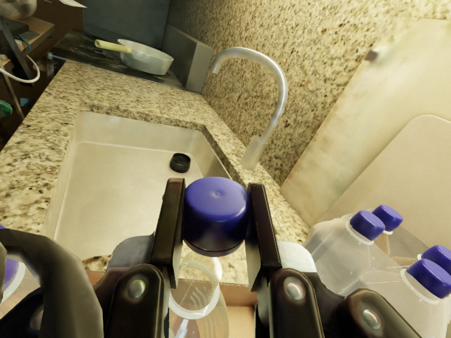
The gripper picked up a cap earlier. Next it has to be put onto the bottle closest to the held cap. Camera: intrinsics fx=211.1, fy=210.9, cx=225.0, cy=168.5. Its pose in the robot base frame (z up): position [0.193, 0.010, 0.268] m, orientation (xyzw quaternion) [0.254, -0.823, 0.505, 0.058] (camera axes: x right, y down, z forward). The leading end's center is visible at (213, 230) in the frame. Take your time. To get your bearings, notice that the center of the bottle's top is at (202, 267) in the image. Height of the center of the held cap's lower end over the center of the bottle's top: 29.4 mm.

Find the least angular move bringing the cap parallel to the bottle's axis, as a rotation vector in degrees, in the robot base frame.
[6, -13, 0]

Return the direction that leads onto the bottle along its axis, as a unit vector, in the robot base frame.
[0.00, 0.00, -1.00]

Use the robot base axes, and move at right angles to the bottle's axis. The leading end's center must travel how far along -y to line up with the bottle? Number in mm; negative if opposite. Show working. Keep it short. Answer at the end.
Move right ≈ 3.4 mm, along [-1.00, -0.07, 0.00]
Move farther from the camera ≈ 1.5 mm, along [0.07, -1.00, 0.00]
y: 3.4 × -0.07 + 1.5 × -1.0 = -1.7 mm
=> 1.7

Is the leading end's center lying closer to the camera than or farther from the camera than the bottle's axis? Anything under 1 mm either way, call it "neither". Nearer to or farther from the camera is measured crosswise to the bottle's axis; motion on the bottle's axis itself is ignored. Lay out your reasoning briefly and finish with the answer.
Leading end at (213, 230), bottle at (202, 267)
Gap along the axis ≈ 29.4 mm
Pushed straight on, it lands at (195, 266)
Its miss has a component of 2.5 px closer to the camera
Scale that way ≈ 1.68 px/mm
Offset = 2.5 / 1.68 = 1.5 mm
=> Closer

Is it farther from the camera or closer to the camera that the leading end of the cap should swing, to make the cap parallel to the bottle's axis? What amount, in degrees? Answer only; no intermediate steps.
5° closer

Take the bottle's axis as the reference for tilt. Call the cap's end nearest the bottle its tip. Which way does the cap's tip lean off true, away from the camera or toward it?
Away

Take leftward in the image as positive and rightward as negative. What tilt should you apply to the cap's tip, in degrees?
13°
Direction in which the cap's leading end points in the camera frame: [-0.11, 0.84, 0.53]
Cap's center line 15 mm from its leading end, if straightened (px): (224, 207)
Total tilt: 14°
